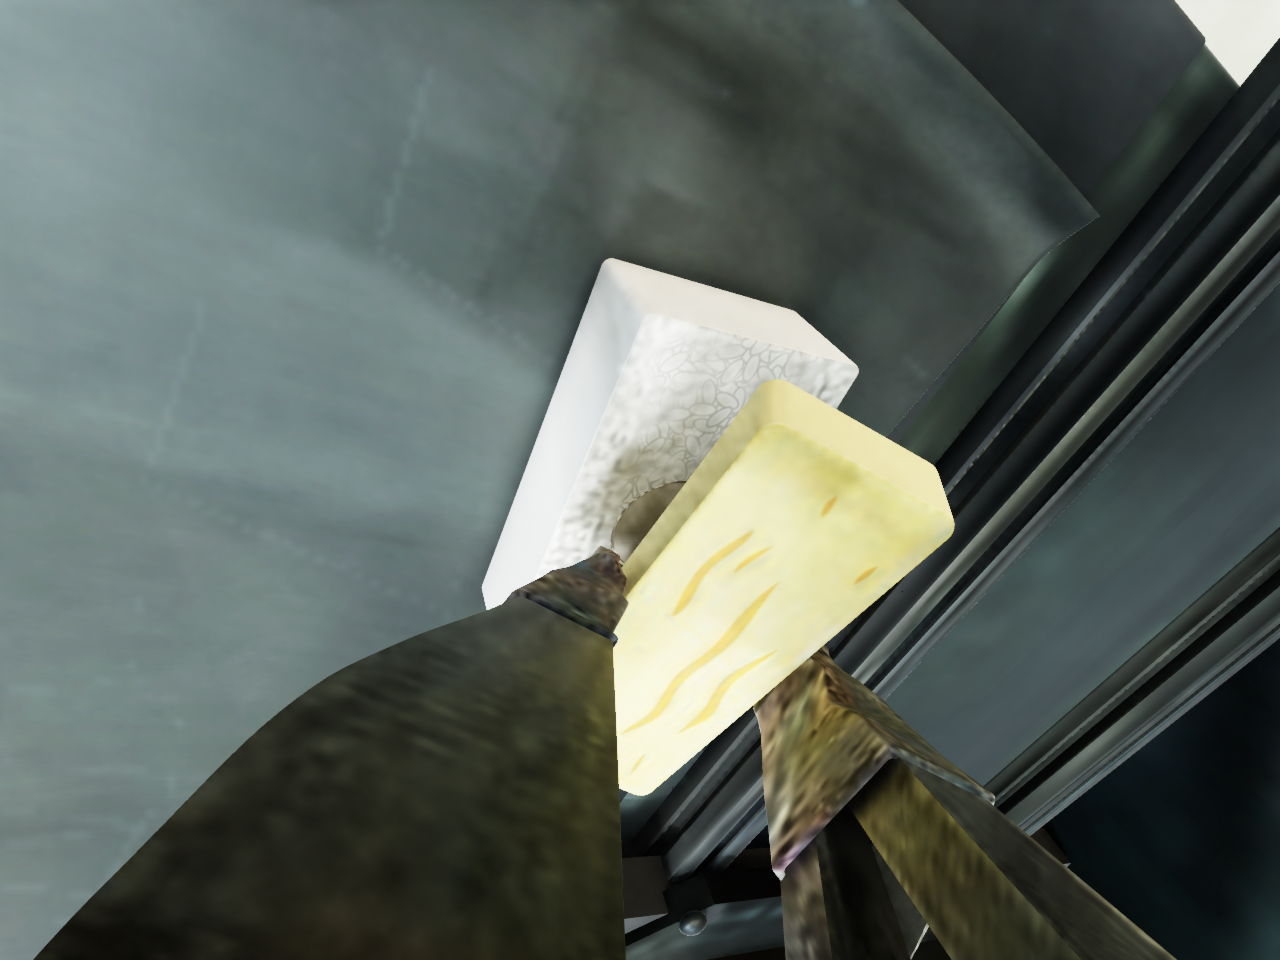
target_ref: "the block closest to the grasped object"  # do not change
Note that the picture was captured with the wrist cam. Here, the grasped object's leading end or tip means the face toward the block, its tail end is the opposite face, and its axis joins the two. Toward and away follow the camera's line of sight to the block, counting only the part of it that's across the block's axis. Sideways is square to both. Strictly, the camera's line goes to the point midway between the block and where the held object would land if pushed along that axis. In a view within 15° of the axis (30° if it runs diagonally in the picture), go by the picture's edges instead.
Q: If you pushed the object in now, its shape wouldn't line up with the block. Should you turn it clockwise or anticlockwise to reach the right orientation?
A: Turn it anticlockwise.
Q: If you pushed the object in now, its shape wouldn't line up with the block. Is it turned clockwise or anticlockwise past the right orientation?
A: It's turned clockwise past it.
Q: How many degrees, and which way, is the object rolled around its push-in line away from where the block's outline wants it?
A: 5° clockwise.
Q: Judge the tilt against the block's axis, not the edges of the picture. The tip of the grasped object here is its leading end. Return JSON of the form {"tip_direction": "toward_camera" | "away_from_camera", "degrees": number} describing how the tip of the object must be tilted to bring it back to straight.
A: {"tip_direction": "toward_camera", "degrees": 11}
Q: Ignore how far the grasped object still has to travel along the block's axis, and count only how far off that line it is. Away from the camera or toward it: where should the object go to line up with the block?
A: Toward it
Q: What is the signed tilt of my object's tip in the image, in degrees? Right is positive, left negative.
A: 24°
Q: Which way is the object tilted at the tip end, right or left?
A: Right
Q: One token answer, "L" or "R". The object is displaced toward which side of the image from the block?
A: L
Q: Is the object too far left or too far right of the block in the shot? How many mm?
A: Left, 0.9 mm
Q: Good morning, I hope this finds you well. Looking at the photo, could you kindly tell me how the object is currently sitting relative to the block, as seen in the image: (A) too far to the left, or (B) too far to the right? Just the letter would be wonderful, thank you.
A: A
